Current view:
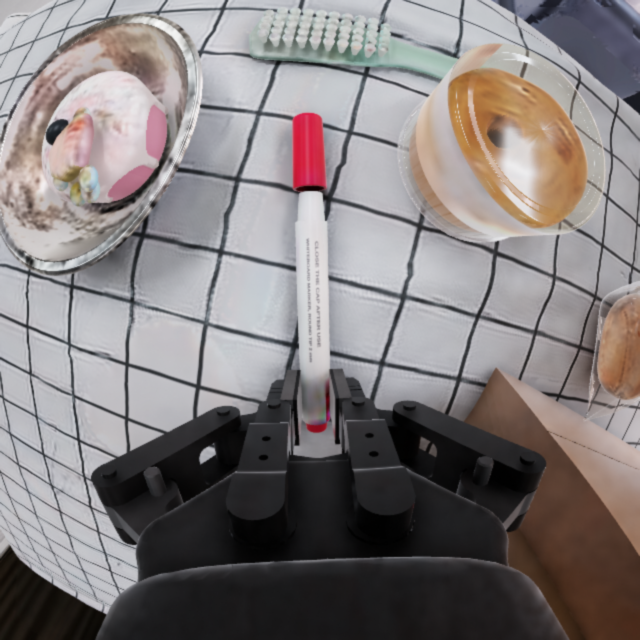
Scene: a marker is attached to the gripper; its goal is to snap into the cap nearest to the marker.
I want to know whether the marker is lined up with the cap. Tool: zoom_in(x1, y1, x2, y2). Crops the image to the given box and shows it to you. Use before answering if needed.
zoom_in(260, 170, 370, 280)
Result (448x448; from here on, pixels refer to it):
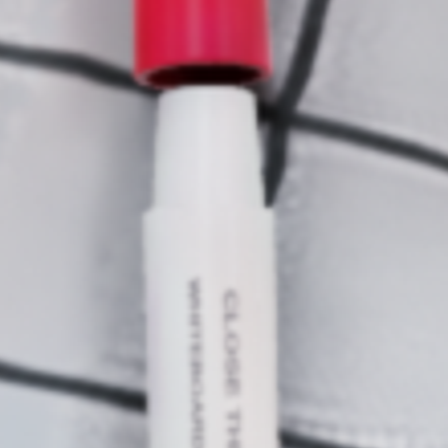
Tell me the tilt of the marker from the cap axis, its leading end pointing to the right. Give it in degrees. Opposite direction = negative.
1
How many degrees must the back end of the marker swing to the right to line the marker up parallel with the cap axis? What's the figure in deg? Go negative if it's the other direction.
1
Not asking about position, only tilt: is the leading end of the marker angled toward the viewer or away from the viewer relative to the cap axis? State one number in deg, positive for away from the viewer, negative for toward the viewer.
1
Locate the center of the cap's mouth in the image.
(203, 76)
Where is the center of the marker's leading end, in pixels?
(206, 95)
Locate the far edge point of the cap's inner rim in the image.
(203, 88)
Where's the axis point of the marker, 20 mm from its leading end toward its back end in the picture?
(209, 262)
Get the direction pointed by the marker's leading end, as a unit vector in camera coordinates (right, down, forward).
[-0.02, -0.98, -0.18]
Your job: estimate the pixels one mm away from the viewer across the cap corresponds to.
1.8
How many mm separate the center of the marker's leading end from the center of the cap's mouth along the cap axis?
1.9 mm
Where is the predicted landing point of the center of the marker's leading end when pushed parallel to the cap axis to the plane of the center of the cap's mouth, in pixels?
(205, 79)
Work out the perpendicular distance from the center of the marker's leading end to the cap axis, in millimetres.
1.6
